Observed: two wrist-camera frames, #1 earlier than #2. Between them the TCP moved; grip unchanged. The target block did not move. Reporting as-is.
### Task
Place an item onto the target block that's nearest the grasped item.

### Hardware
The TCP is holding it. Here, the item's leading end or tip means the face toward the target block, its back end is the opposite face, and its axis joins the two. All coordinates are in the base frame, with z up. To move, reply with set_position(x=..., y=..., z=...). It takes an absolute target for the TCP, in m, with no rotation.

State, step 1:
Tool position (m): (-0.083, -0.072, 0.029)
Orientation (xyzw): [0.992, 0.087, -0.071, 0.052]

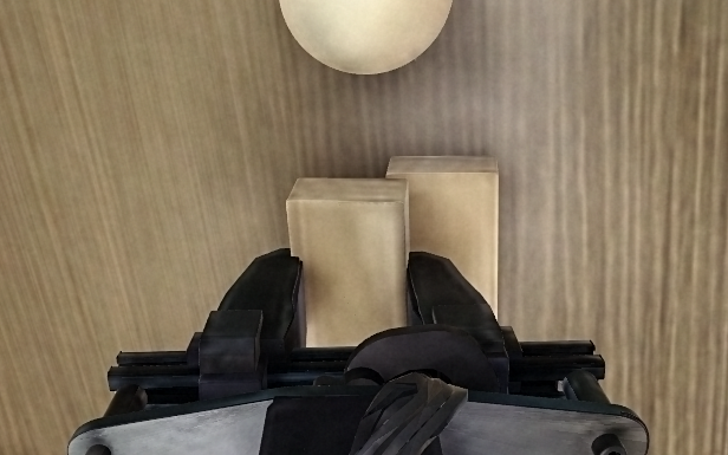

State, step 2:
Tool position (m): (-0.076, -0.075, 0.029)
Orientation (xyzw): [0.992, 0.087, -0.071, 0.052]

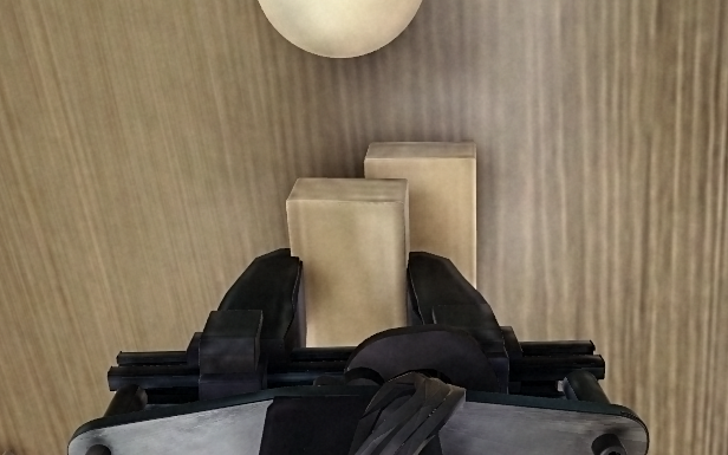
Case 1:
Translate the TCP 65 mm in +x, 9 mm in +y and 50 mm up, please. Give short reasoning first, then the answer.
Now at (-0.076, -0.075, 0.029)
Move by (0.065, 0.009, 0.050)
x: -0.076 + 0.065 = -0.011
y: -0.075 + 0.009 = -0.066
z: 0.029 + 0.050 = 0.079
Answer: set_position(x=-0.011, y=-0.066, z=0.079)
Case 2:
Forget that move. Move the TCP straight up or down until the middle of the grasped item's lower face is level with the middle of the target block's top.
set_position(x=-0.076, y=-0.075, z=0.023)
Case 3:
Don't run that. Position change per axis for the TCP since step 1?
(0.007, -0.003, 0.000)
